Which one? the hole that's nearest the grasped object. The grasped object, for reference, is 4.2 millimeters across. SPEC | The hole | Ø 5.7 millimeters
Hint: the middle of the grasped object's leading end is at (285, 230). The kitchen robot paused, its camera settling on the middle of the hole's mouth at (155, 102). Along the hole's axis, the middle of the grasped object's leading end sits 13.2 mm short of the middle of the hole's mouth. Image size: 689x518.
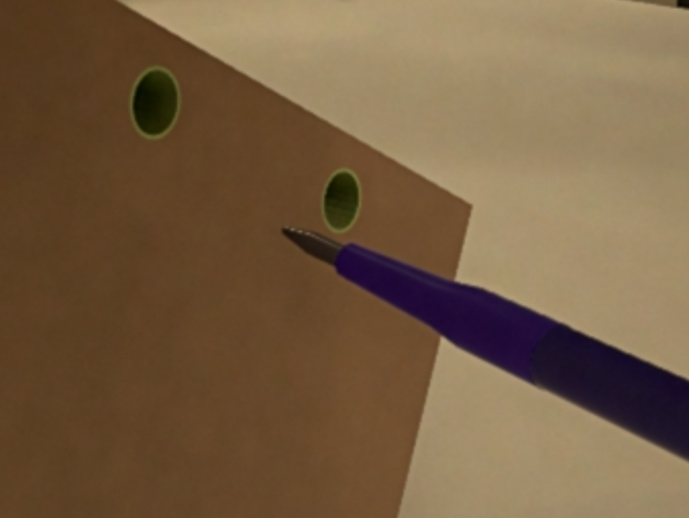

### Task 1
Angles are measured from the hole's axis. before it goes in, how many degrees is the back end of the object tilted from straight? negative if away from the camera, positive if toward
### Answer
+6.0°
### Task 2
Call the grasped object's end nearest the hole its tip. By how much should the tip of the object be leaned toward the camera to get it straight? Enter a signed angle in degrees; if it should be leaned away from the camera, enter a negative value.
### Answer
6.0°
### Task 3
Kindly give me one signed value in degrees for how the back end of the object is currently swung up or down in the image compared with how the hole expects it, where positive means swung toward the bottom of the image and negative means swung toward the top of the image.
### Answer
+8.9°
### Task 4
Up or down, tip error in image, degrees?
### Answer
Up 8.9°
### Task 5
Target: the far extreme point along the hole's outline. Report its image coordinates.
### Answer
(177, 108)
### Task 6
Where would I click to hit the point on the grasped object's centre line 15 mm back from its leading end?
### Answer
(480, 322)
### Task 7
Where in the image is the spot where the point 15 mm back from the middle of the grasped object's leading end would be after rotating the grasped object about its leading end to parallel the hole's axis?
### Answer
(502, 288)
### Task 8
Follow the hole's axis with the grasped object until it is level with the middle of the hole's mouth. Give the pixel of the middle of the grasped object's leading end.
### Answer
(142, 192)
